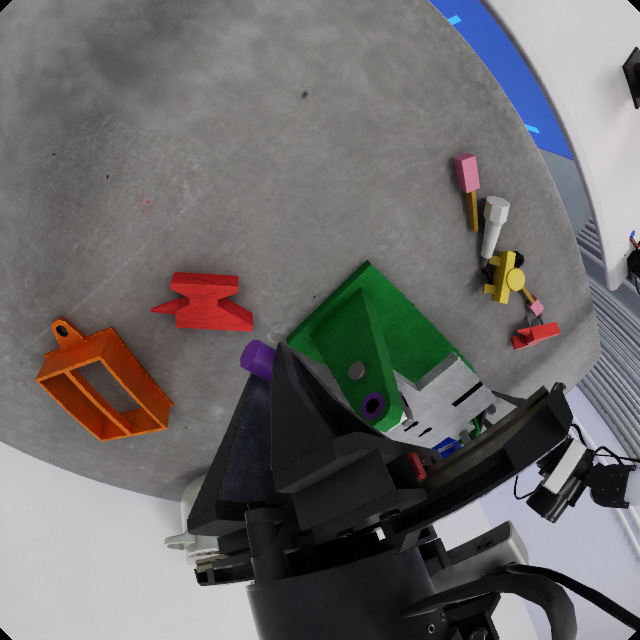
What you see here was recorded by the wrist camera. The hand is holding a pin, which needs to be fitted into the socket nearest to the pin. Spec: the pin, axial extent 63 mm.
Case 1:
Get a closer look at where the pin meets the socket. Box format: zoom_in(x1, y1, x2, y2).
zoom_in(320, 350, 420, 450)
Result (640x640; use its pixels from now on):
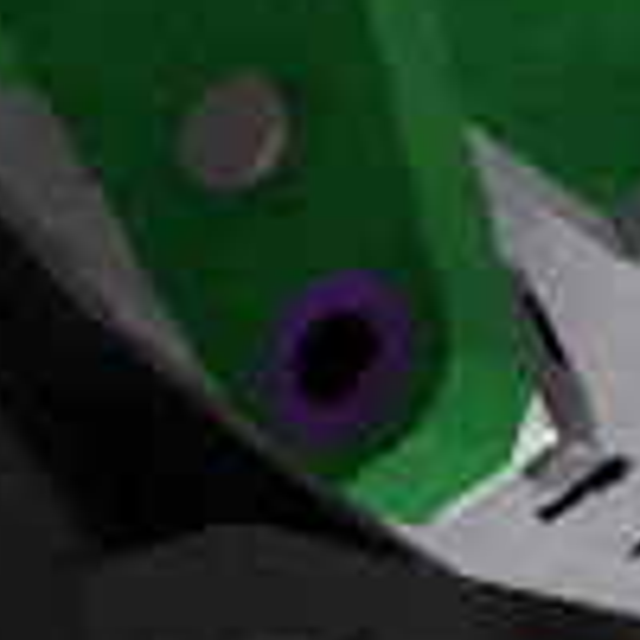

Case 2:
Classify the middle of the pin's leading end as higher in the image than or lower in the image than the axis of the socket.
lower

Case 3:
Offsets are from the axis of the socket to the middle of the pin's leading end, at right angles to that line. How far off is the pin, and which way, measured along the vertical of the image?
5.5 mm toward the bottom

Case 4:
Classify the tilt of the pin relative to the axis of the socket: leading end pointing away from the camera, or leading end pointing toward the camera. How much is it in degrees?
Can't tell exactly from this view: probably between 8° toward and 20° away. A closer look or another angle would help.

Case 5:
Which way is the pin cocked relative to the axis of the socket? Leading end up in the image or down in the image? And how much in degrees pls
Can't tell exactly from this view: somewhere between 13° up and 16° down. A closer look or another angle would help.

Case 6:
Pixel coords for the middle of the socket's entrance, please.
[335, 357]

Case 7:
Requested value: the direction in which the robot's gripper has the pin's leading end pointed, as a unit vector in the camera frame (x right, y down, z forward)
[0.68, 0.49, 0.55]

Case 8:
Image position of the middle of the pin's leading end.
[129, 330]

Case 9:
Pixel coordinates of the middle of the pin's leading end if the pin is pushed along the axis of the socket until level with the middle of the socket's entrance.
[331, 416]

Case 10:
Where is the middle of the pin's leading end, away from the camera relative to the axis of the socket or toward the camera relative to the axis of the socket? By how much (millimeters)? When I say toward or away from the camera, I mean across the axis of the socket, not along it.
2.7 mm toward

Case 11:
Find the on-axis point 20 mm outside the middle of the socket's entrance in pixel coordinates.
[206, 298]
